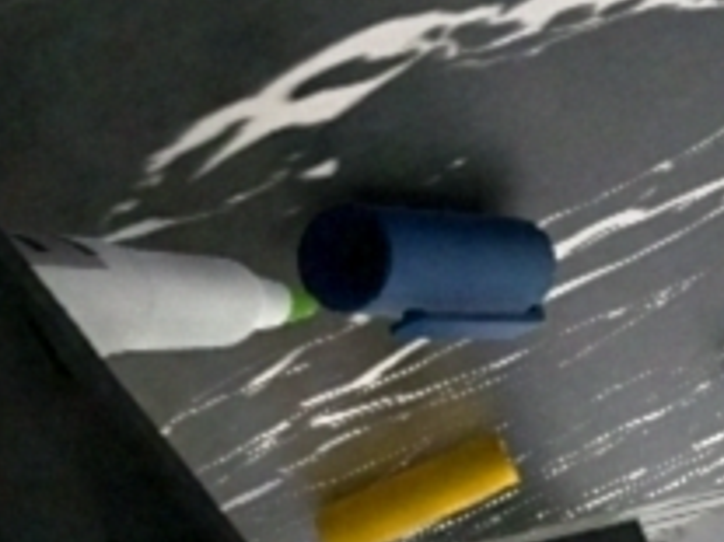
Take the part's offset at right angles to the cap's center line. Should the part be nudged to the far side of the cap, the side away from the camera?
No
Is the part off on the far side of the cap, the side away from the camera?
Yes
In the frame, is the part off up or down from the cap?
down
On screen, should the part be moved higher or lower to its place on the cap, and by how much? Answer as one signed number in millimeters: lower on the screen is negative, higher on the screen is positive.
+4.6 mm
